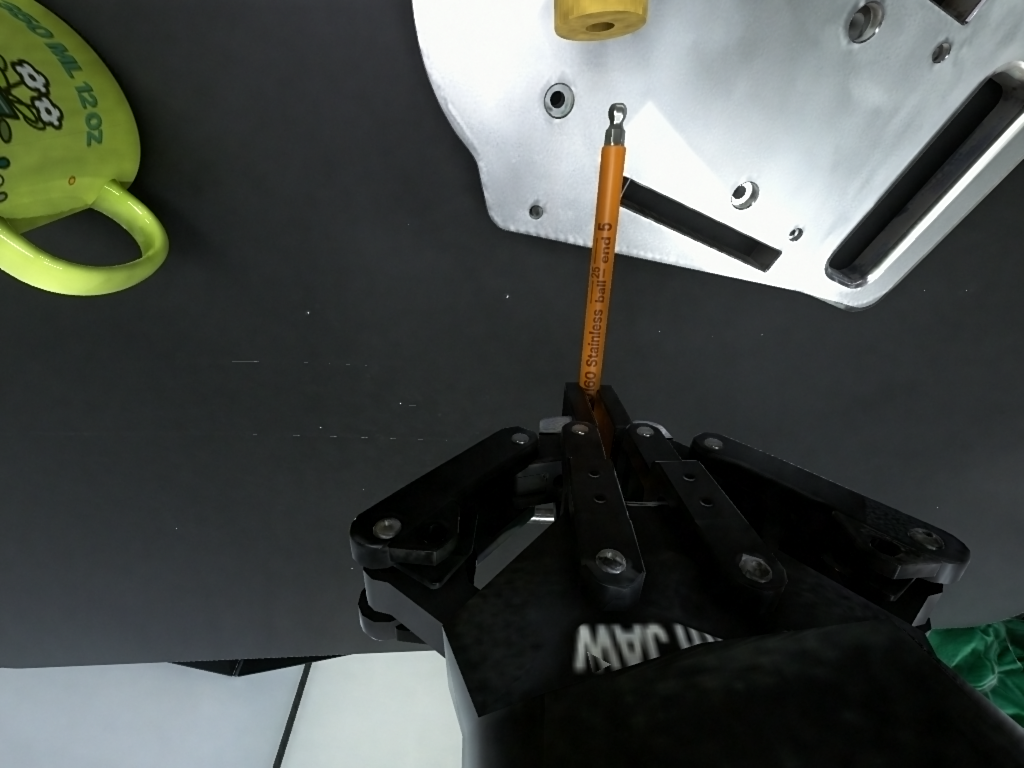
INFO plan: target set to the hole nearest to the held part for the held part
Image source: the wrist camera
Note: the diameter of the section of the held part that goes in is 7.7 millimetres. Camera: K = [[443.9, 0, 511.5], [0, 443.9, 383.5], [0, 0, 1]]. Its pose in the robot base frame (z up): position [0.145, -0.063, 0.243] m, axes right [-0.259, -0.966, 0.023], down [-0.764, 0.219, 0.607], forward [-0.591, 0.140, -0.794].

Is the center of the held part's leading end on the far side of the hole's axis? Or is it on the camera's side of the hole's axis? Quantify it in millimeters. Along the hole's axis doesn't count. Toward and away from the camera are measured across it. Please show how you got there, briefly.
Leading end at (618, 103), hole at (600, 27)
Gap along the axis ≈ 21.5 mm
Pushed straight in, it lands at (621, 17)
Its miss has a component of 7.4 px towards the camera
Scale that way ≈ 1.1 px/mm
Offset = 7.4 / 1.1 = 6.7 mm
So: 6.7 mm to the camera's side
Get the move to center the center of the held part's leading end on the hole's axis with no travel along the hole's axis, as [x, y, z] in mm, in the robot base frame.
[-0.8, 5.1, -7.6]
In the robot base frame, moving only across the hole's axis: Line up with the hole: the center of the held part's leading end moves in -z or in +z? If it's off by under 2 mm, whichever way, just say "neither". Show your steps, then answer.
Move right ≈ -6.3 mm, along [-0.16, -0.97, 0.19]
Move away from the camera ≈ 6.7 mm, along [-0.27, -0.15, -0.95]
z: -6.3 × 0.19 + 6.7 × -0.95 = -7.6 mm
So: -z
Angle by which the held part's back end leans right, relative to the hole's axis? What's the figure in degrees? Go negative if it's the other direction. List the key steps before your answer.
Leading end at (618, 103)
50 mm back along its center line: (601, 269)
If it were straight, that would be at (612, 268)
The difference has a component of 10.8 px left
At about 2.9 px/mm, that's 10.8 / 2.9 = 3.7 mm
Its back end leans asin(3.7 / 50) = 4° that way, so its leading end points right
So: -4
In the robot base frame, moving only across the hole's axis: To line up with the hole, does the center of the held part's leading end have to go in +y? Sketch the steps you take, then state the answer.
Move right ≈ -6.3 mm, along [-0.16, -0.97, 0.19]
Move away from the camera ≈ 6.7 mm, along [-0.27, -0.15, -0.95]
y: -6.3 × -0.97 + 6.7 × -0.15 = 5.1 mm
So: yes
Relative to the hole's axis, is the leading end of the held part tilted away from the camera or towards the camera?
away
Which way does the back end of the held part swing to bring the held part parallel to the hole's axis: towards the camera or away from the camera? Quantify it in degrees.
3° away
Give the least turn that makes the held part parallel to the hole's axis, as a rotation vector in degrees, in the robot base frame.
[1, -2, 5]
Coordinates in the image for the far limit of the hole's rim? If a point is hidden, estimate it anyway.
(600, 31)
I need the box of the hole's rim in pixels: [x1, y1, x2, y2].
[585, 22, 614, 32]
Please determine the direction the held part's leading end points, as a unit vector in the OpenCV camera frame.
[0.03, -0.93, -0.37]
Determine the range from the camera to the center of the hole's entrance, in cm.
17.6 cm
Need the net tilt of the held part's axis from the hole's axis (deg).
5
